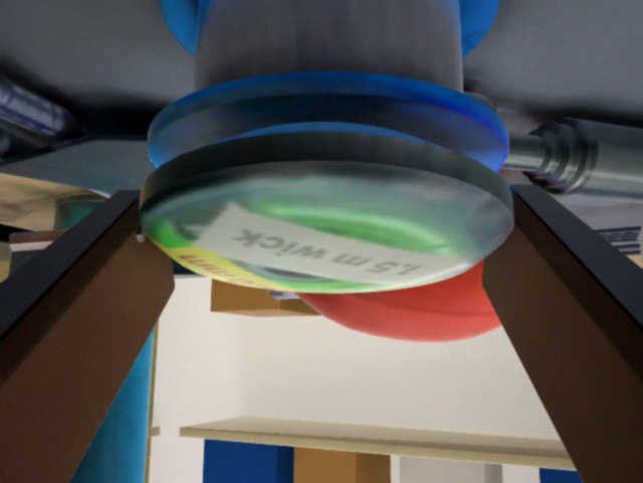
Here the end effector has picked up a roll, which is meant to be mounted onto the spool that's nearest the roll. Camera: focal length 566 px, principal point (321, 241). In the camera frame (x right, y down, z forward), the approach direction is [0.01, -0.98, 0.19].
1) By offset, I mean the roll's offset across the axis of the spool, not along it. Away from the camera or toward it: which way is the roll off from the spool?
toward
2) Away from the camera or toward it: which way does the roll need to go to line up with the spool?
away
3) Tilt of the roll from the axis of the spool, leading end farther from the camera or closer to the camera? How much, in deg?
Farther, 6°
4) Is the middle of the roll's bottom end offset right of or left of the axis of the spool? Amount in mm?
Left, 0.2 mm
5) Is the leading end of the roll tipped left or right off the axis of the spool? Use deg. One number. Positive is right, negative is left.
0
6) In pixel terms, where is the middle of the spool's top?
(327, 170)
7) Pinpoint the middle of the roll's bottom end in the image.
(326, 183)
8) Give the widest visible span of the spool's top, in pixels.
363 px
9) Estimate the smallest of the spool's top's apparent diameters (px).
120 px
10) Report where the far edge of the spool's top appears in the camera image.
(327, 212)
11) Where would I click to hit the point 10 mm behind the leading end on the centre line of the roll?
(325, 253)
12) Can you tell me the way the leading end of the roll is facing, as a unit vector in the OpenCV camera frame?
[0.02, -0.95, 0.30]
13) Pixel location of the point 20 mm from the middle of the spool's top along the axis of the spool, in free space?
(326, 292)
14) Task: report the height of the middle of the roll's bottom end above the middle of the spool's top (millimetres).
6.3 mm
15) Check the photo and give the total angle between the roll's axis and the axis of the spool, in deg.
6°
